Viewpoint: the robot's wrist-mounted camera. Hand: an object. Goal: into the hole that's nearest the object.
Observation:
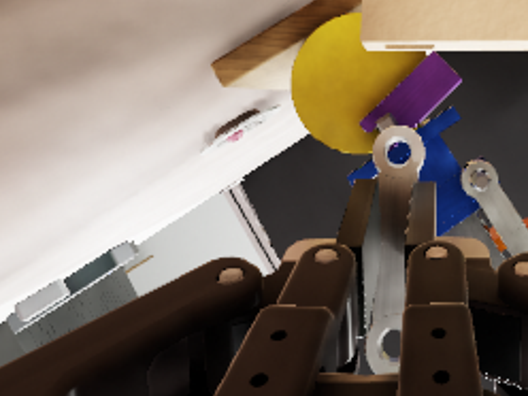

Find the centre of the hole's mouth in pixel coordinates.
[409, 46]
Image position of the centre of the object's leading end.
[399, 126]
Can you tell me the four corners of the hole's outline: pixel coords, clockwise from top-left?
[382, 44], [434, 44], [435, 48], [384, 49]
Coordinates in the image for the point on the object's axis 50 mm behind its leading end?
[395, 305]
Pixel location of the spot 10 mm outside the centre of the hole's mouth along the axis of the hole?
[408, 76]
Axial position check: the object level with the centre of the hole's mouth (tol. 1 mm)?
no
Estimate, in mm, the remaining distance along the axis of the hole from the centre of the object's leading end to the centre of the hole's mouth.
26.7 mm
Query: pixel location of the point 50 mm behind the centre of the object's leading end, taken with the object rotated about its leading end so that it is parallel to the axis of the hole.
[396, 302]
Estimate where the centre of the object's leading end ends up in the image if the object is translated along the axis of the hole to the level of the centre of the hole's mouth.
[400, 43]
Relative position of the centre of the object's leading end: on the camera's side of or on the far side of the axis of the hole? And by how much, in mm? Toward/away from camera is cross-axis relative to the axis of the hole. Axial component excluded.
Can't tell exactly from this view: somewhere between 11.0 mm to the camera's side and 4.0 mm to the far side. I'd look again from closer, or from another side.
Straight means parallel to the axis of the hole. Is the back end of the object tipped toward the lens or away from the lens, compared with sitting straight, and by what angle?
Toward the lens, 4.4°
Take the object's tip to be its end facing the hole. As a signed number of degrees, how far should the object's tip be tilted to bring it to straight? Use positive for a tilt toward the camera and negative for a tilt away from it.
+4.4°
